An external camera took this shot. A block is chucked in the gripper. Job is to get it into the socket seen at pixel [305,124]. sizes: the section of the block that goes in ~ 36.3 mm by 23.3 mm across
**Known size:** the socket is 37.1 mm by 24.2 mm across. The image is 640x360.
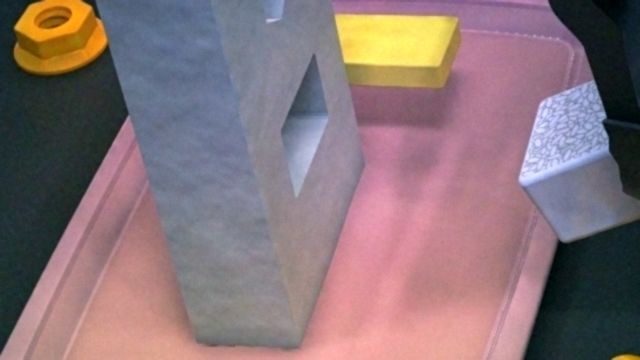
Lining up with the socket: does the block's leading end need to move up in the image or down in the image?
up
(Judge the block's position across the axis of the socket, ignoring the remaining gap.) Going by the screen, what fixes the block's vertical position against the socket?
Bring it higher
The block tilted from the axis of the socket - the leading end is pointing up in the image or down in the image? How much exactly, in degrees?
down, 20°
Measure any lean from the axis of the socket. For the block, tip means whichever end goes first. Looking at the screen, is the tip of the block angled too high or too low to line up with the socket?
Too low
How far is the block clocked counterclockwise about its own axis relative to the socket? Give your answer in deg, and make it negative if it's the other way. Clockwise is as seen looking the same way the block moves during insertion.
-1
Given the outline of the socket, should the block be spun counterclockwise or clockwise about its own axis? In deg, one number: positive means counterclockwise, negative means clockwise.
1
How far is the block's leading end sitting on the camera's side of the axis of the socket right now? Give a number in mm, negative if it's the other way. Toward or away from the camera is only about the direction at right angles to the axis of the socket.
14.7
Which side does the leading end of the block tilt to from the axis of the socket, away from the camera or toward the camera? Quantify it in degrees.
away, 15°
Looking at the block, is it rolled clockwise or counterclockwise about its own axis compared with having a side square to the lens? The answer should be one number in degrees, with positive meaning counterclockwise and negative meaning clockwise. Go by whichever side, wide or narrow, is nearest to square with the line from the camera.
32
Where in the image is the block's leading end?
(548, 173)
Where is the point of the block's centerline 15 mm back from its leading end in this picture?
(597, 155)
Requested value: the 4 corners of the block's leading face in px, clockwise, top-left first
(536, 101), (579, 164), (560, 247), (514, 183)
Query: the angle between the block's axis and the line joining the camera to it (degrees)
65°
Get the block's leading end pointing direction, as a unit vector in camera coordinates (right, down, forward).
[-0.80, 0.32, 0.52]
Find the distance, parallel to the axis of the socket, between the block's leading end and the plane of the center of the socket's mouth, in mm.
72.5 mm
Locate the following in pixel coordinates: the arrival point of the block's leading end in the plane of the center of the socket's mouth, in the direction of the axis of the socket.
(288, 166)
